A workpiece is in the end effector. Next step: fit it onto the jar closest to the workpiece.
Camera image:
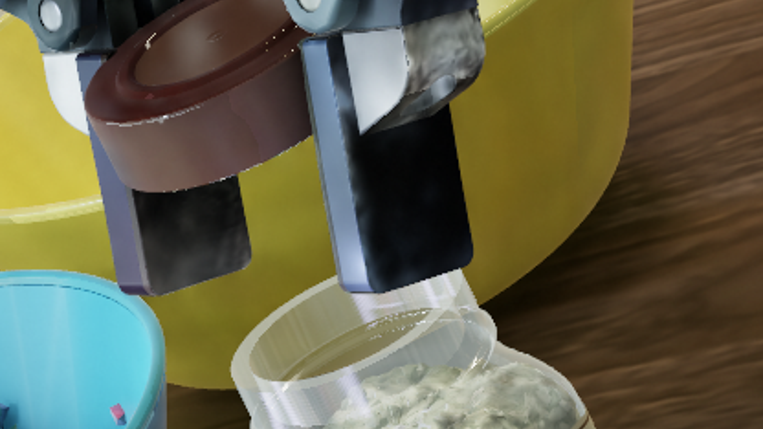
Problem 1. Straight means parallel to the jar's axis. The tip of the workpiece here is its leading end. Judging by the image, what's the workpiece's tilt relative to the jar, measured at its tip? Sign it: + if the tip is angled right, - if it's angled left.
2°
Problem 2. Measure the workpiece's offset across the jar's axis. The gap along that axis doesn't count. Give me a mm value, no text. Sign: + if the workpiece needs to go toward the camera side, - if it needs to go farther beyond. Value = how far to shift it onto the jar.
2.1
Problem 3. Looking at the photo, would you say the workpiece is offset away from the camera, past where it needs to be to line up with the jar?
Yes
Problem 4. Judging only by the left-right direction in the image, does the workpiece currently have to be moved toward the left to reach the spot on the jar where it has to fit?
Yes
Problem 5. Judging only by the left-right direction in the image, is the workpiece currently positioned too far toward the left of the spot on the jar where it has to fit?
No
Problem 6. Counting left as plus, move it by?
1.6 mm
